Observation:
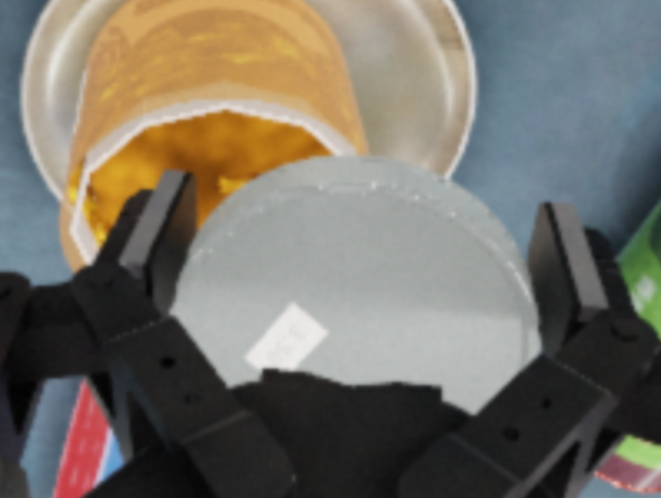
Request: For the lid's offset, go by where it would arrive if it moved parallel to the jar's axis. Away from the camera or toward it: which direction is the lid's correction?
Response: Toward the camera.
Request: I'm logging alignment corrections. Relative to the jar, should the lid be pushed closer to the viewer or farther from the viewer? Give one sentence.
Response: It should be pushed closer to the viewer.
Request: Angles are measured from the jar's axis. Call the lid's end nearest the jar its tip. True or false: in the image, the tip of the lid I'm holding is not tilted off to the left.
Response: True
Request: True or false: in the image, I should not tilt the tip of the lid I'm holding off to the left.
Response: False
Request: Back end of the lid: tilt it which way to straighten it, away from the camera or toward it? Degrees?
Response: Away from the camera, 15°
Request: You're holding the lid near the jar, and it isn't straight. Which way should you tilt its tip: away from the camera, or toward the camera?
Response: toward
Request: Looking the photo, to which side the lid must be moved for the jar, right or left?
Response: Left
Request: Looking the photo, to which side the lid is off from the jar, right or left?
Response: Right
